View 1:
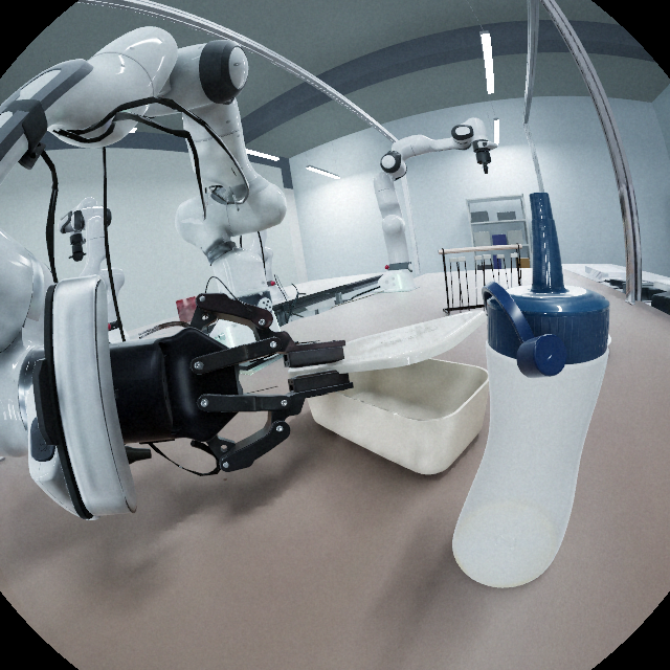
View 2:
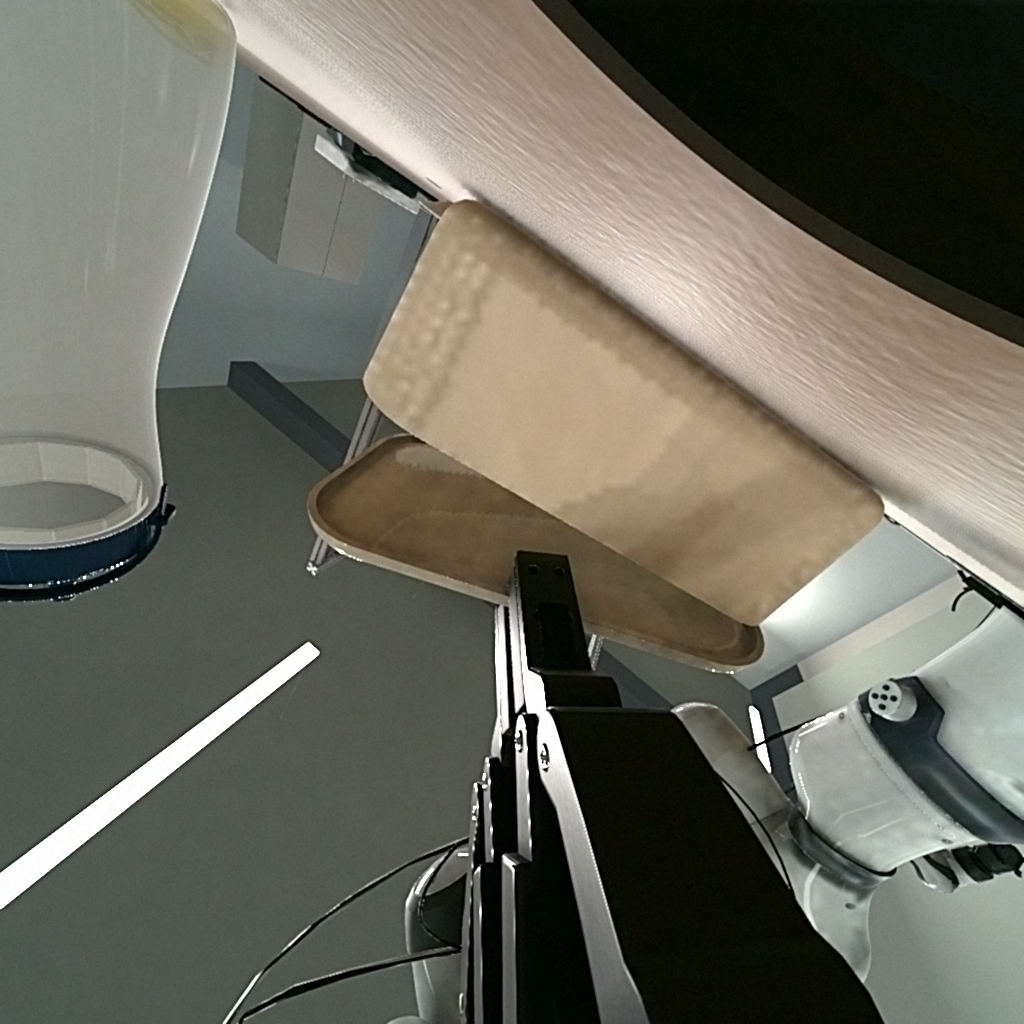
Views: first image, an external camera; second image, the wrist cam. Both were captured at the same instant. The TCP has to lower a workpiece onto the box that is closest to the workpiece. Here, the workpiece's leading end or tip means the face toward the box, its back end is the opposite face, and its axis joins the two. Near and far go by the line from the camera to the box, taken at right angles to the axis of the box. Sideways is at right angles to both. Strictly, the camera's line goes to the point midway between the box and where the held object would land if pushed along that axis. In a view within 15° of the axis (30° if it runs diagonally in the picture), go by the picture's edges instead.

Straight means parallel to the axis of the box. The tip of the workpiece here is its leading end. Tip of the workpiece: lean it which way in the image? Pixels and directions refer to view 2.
Right
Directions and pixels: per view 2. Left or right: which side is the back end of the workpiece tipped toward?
Right
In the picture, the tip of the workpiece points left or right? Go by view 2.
left
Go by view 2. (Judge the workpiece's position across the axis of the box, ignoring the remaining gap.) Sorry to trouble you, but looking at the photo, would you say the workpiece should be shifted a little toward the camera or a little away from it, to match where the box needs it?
away
